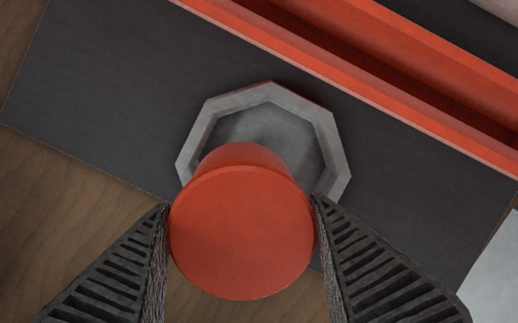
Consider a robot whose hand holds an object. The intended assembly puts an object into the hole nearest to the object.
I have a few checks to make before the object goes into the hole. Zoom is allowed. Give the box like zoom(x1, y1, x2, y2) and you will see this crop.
zoom(110, 10, 400, 300)
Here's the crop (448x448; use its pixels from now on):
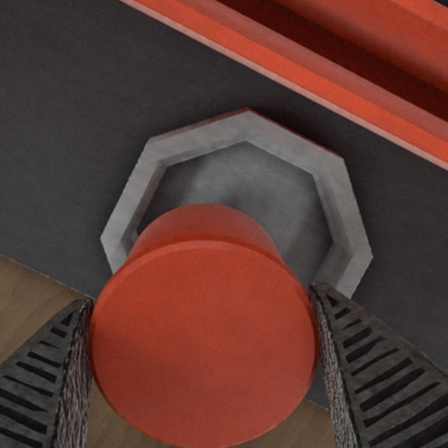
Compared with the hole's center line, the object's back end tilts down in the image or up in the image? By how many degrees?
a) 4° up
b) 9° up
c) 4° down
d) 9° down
d
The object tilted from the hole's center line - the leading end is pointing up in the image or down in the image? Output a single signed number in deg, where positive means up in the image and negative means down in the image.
+9
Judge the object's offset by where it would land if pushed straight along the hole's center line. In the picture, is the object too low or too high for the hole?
It's too low in the picture.
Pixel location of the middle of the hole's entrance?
(236, 247)
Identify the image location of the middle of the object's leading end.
(204, 276)
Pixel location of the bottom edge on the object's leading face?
(205, 346)
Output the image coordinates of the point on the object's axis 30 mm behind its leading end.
(204, 341)
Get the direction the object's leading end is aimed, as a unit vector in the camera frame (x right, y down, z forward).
[-0.02, -0.34, 0.94]
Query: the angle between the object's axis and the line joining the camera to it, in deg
22°
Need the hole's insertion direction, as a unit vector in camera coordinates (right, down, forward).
[-0.03, -0.19, 0.98]
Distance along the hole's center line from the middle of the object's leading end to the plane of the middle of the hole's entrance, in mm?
Unclear from nearly end-on: probably 0 to 17 mm. A side view would settle it.
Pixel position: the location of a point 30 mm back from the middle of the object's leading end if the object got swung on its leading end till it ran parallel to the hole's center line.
(205, 317)
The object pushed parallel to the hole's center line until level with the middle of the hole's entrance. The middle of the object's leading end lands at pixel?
(204, 270)
